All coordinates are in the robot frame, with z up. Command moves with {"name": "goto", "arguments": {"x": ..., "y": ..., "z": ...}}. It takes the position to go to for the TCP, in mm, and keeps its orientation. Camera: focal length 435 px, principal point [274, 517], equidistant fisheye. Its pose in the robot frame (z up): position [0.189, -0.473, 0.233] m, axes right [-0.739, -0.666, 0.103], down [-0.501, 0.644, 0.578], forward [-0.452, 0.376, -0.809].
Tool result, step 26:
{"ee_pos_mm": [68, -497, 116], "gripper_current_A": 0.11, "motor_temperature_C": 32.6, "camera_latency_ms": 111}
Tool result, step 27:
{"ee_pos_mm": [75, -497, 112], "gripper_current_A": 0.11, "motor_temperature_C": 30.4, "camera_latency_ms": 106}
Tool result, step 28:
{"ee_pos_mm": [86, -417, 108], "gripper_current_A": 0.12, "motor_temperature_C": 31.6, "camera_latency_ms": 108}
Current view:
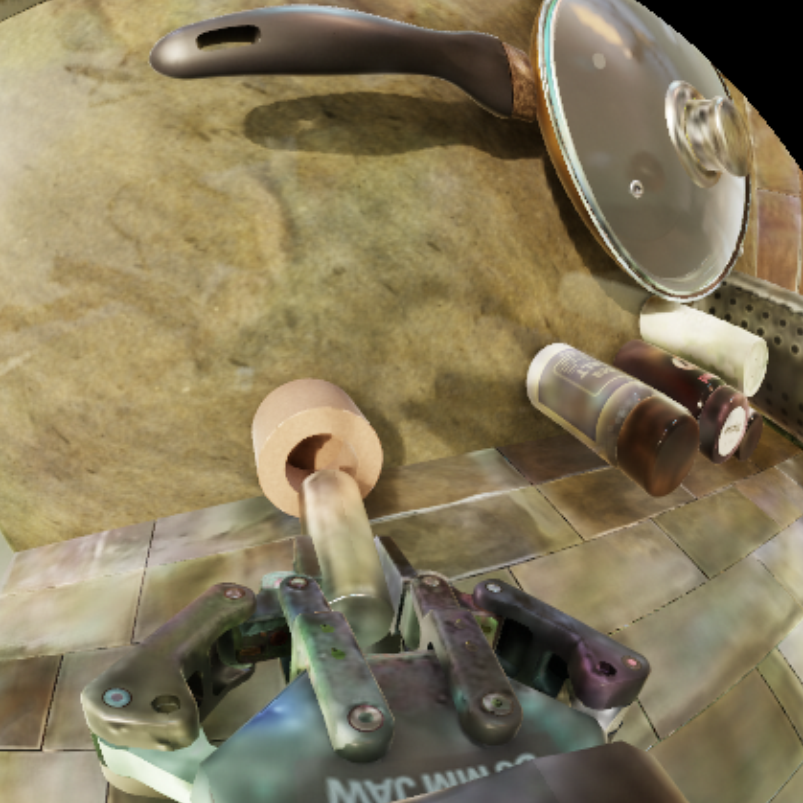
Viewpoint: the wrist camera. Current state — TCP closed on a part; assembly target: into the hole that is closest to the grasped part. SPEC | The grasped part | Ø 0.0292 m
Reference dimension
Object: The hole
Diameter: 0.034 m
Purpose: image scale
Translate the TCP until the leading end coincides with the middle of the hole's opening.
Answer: {"name": "goto", "arguments": {"x": 98, "y": -425, "z": 106}}
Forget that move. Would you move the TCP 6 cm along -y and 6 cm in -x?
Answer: {"name": "goto", "arguments": {"x": 26, "y": -477, "z": 108}}
